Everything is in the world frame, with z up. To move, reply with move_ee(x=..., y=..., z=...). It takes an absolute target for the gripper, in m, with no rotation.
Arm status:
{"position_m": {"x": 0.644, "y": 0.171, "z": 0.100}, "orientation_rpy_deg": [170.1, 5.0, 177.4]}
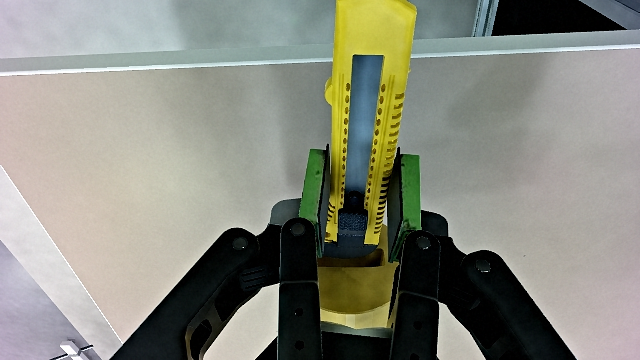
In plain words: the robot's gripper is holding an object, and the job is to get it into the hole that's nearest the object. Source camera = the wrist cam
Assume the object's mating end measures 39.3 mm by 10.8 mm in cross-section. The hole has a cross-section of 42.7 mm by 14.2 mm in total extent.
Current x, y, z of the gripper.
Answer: {"x": 0.644, "y": 0.171, "z": 0.100}
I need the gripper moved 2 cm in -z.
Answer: move_ee(x=0.644, y=0.171, z=0.080)
